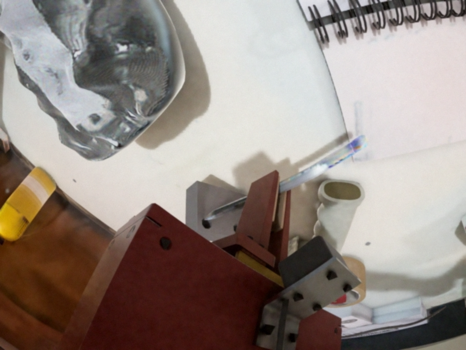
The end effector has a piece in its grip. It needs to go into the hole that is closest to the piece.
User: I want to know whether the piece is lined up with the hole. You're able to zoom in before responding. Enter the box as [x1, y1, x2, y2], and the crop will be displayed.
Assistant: [160, 170, 260, 270]
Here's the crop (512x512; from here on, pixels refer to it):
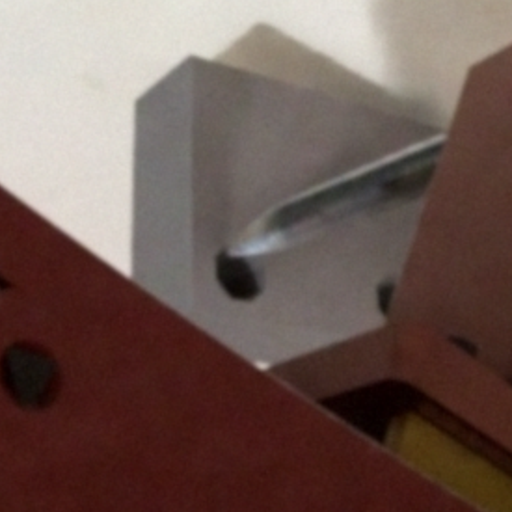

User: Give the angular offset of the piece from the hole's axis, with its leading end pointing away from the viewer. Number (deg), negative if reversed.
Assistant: -3

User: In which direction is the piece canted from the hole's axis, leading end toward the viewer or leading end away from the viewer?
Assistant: Toward

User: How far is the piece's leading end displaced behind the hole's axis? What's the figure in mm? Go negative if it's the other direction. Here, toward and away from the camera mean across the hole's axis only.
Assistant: -2.8

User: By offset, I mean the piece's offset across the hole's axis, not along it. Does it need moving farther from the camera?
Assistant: Yes.

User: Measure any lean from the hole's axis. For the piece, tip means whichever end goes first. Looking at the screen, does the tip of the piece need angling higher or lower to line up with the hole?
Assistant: Lower

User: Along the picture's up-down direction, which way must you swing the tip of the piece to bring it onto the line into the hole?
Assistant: Downward

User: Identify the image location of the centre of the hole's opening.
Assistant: [240, 272]

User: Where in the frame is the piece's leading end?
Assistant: [228, 251]

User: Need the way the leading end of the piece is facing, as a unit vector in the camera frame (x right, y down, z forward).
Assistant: [-0.68, 0.40, 0.61]

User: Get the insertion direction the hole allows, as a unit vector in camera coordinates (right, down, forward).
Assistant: [-0.62, 0.44, 0.65]

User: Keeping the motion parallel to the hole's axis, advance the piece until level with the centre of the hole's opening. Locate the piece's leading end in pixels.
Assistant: [218, 257]

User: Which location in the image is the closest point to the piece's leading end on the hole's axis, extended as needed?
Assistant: [251, 266]

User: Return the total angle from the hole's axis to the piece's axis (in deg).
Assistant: 5 deg
